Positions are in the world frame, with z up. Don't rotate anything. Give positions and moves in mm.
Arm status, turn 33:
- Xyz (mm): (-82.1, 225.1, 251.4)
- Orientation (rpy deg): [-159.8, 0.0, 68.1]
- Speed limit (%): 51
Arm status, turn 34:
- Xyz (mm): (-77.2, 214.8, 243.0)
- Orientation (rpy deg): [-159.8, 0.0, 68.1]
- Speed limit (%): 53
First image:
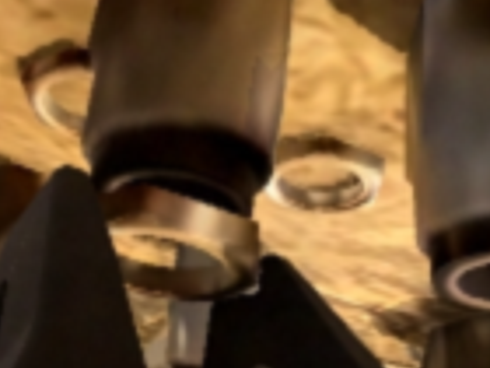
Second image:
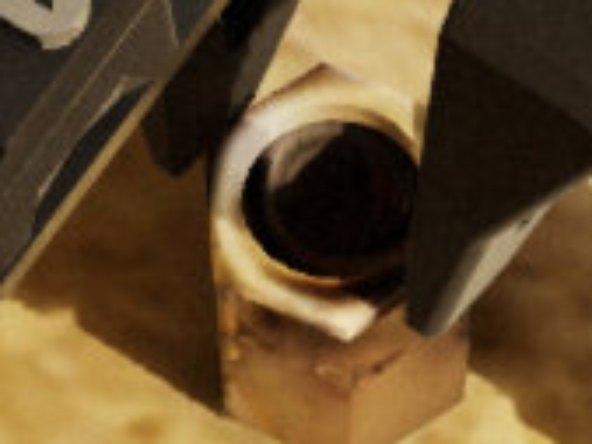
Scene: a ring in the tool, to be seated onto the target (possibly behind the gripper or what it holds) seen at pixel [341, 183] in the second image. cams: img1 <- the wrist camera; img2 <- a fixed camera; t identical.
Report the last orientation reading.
[-159.8, 0.0, 68.1]
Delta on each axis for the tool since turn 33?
(4.9, -10.3, -8.4)
